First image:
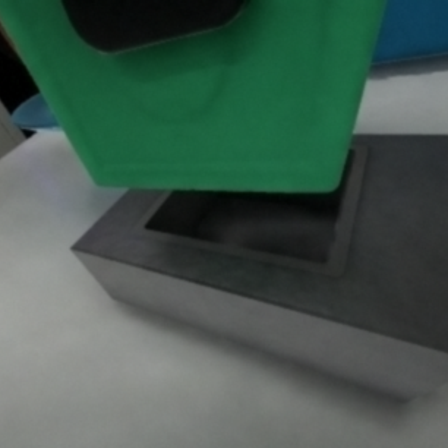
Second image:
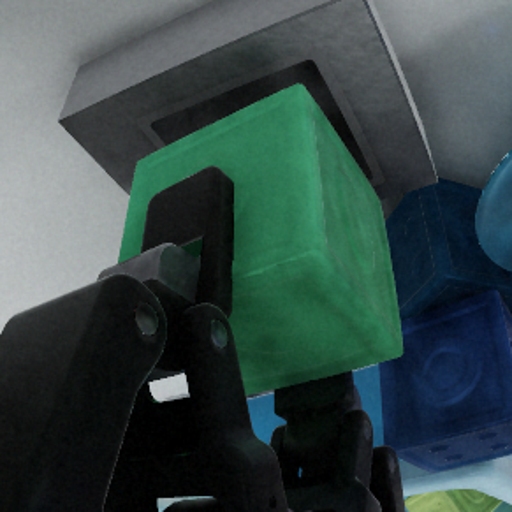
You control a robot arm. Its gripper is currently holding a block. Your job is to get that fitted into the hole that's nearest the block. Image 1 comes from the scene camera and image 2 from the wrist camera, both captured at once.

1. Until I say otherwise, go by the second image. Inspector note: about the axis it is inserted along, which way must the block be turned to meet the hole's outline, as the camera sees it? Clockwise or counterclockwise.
clockwise

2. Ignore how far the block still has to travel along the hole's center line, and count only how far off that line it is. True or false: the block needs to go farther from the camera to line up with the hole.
True

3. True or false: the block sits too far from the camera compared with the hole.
False

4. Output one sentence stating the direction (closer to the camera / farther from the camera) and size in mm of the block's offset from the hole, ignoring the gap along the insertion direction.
The block is 9 mm closer to the camera.

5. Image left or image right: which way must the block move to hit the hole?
Image right
